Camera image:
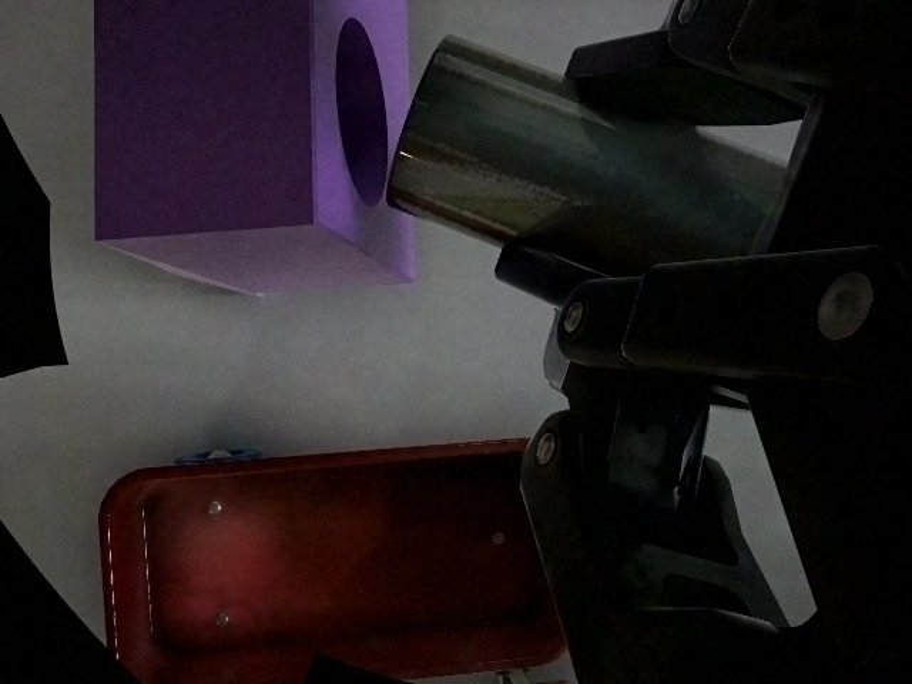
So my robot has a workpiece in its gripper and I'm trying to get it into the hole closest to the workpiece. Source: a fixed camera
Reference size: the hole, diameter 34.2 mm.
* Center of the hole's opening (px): (364, 114)
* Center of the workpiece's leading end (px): (417, 120)
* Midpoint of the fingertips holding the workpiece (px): (573, 182)
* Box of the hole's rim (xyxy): [335, 17, 387, 207]
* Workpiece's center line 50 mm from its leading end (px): (678, 219)
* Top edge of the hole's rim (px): (353, 17)
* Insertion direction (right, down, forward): [-0.98, 0.05, 0.19]
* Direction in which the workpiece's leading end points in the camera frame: [-0.93, -0.36, 0.02]
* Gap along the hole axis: 11 mm
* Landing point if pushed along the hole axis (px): (361, 125)
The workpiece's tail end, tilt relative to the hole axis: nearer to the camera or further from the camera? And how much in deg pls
Further, 4°
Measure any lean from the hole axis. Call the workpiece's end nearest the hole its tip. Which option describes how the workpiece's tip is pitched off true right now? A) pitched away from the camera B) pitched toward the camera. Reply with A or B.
B
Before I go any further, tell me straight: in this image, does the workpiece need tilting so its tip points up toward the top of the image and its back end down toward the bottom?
No
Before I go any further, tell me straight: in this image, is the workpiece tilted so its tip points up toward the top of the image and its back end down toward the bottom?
Yes
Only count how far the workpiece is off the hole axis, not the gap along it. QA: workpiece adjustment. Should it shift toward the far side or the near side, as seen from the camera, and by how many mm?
Far side, 3 mm
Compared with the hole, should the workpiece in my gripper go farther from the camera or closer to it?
It should go farther from the camera.
